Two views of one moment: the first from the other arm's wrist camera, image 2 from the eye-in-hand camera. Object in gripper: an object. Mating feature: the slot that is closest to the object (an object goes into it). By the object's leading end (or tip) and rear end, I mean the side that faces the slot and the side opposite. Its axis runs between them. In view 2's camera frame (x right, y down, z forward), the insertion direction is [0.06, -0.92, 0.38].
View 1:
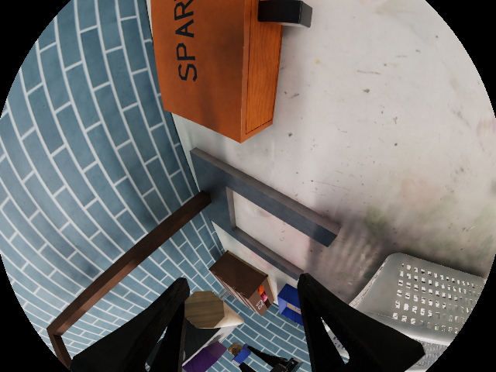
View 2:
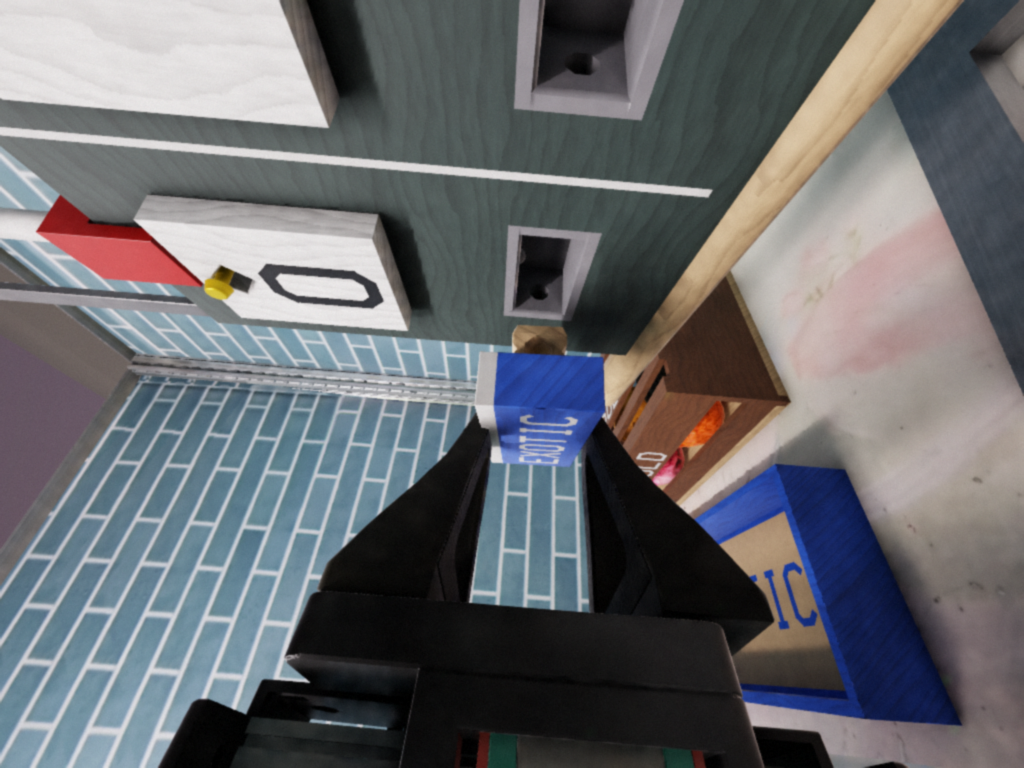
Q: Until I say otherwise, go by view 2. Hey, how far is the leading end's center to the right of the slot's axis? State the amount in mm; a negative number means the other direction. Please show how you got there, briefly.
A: Leading end at (537, 351), slot at (544, 280)
Gap along the axis ≈ 18.8 mm
Pushed straight in, it lands at (539, 308)
Its miss has a component of 4.3 px left
Scale that way ≈ 2.66 px/mm
Offset = 4.3 / 2.66 = 1.6 mm
Answer: -1.6

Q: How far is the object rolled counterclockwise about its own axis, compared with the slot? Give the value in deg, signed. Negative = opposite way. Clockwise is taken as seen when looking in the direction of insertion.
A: +3

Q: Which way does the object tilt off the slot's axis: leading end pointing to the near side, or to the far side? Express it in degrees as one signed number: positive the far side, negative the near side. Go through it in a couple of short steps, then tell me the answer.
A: If it were straight, the object would be seen about 63° from end-on
It's seen about 63° from end-on
Its rear end leans 63 - 63 = 0°
Answer: 0

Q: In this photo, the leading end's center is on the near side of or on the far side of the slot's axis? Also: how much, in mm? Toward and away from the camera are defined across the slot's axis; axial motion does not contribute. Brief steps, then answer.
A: View 2: leading end at (537, 351), slot at (544, 280)
View 1: leading end at (231, 345), slot at (222, 340)
Let g be the gap along the axis, d the offset away from view 2's camera, and s the offset to the right in view 2
s ≈ -1.6 mm
In view 2 it looks 25.8 mm out along the axis: 0.8 g + 0.6 d = 25.8
In view 1 it looks 19.4 mm out along the axis: 1.0 g + 0.03 d - 0.01 s = 19.4
Solving: g = 18.8 mm, d = 17.9 mm
Answer: 17.9 mm to the far side
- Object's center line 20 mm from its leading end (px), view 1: (239, 351)
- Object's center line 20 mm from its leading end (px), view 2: (535, 400)
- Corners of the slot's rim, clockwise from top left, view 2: (520, 235), (585, 241), (563, 314), (513, 310)
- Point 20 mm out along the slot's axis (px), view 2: (542, 329)
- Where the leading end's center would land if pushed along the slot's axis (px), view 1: (223, 339)
